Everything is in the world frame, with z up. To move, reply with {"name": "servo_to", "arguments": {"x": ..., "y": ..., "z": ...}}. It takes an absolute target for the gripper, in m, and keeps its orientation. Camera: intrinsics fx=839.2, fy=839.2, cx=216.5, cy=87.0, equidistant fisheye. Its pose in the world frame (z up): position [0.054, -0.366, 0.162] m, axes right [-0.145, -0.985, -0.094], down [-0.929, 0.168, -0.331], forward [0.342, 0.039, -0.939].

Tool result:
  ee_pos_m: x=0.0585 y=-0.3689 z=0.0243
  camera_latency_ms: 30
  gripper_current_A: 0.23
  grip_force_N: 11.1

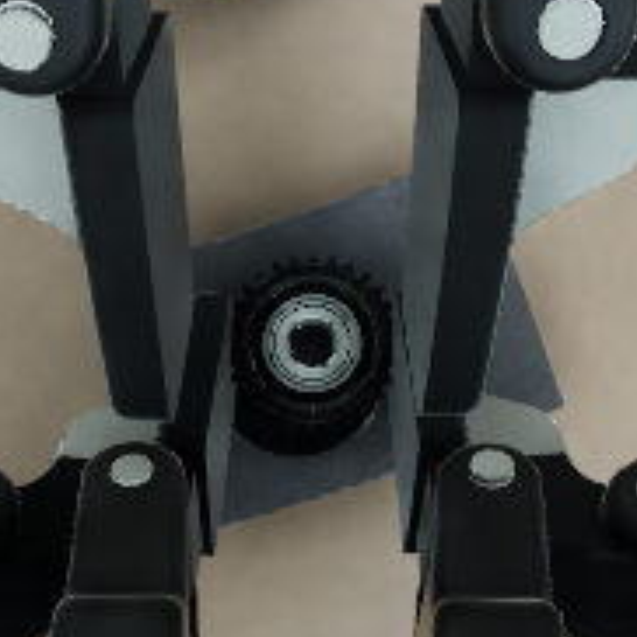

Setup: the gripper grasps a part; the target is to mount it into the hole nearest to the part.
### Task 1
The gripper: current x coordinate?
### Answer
0.0585
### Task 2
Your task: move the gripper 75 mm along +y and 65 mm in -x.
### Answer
{"name": "servo_to", "arguments": {"x": -0.0065, "y": -0.2939, "z": 0.0243}}
